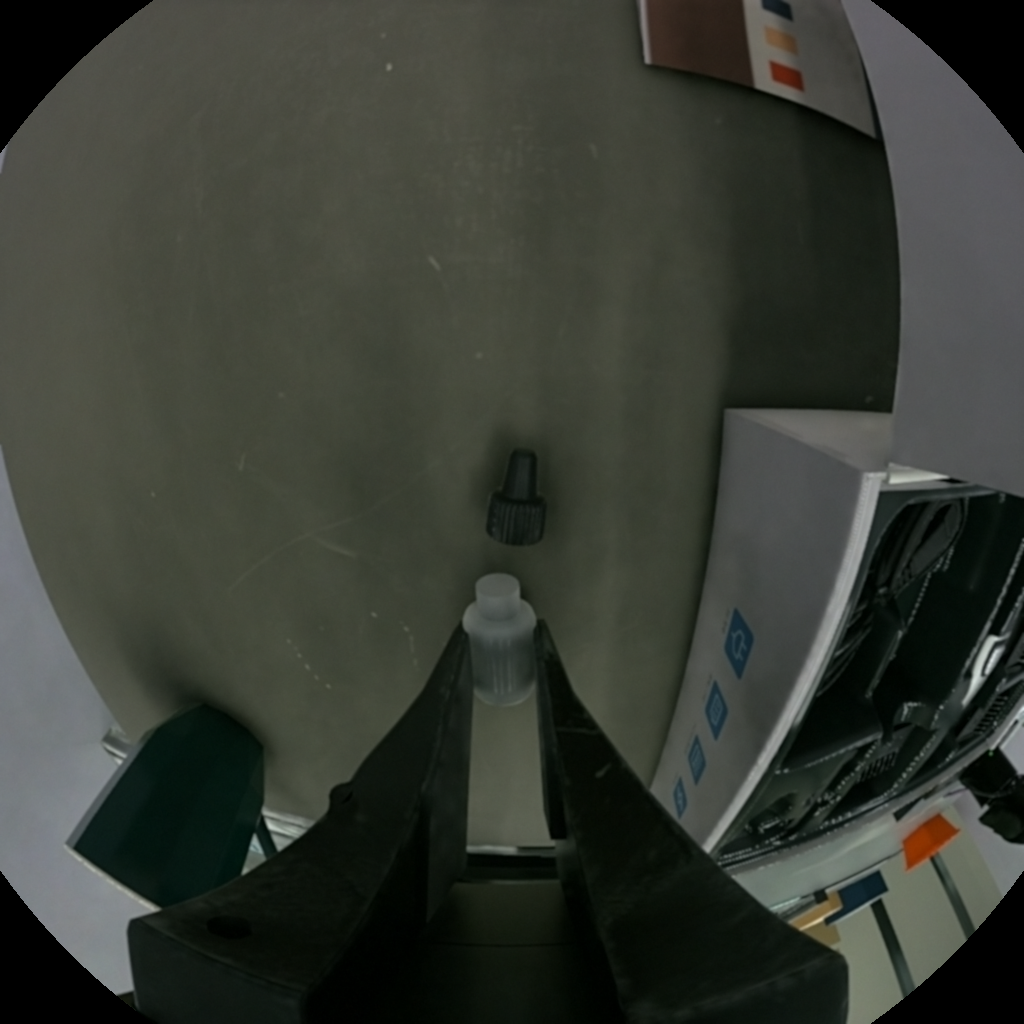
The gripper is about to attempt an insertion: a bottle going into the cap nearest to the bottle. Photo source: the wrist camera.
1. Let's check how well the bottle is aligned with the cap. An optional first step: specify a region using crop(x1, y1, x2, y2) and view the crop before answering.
crop(370, 460, 630, 720)
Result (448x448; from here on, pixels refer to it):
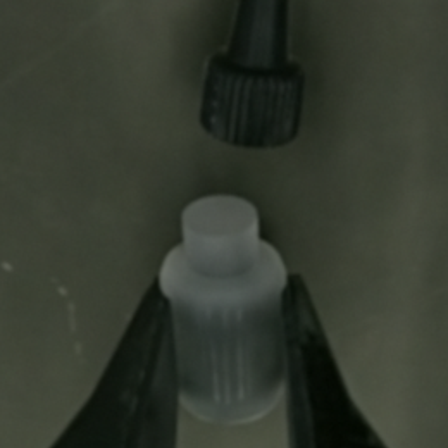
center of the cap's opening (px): (248, 127)
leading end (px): (219, 215)
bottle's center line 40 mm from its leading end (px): (229, 389)
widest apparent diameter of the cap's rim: 81 px
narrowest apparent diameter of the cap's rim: 35 px
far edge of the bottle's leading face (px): (222, 195)
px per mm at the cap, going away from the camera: 2.8
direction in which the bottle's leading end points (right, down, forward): [-0.03, -0.91, -0.40]
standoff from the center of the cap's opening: 12.5 mm
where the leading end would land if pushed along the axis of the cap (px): (227, 145)
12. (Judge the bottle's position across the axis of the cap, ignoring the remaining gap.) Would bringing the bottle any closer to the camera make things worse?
Yes
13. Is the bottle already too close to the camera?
Yes
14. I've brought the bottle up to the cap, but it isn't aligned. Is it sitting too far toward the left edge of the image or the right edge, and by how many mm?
The left edge, 2.9 mm
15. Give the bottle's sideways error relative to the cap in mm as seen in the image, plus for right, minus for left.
-2.9 mm
